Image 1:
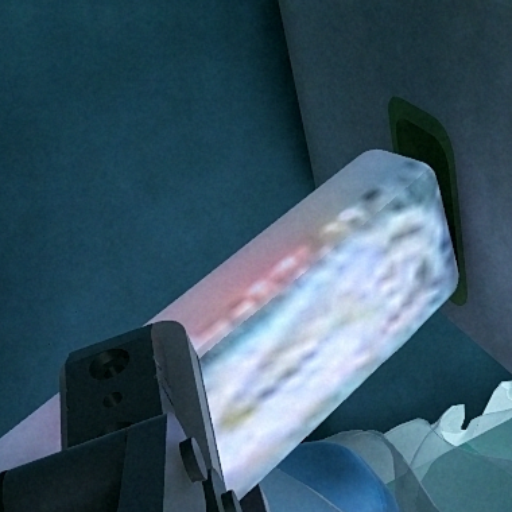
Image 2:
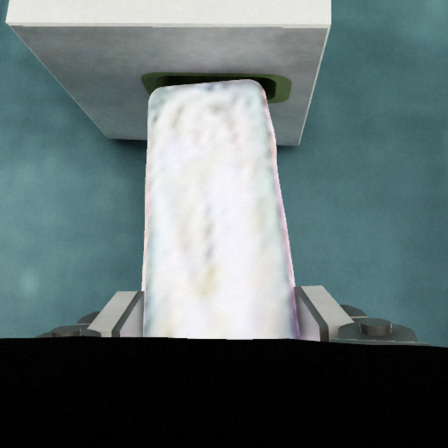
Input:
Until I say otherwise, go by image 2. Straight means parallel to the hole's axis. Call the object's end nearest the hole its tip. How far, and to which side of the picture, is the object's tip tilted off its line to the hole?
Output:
5.8° to the left

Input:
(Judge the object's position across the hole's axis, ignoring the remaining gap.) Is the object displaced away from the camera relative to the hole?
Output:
No

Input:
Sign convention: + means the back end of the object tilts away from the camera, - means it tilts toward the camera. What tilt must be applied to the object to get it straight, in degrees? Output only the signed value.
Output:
+17.3

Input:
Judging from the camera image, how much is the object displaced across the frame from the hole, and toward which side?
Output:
2.7 mm toward the left
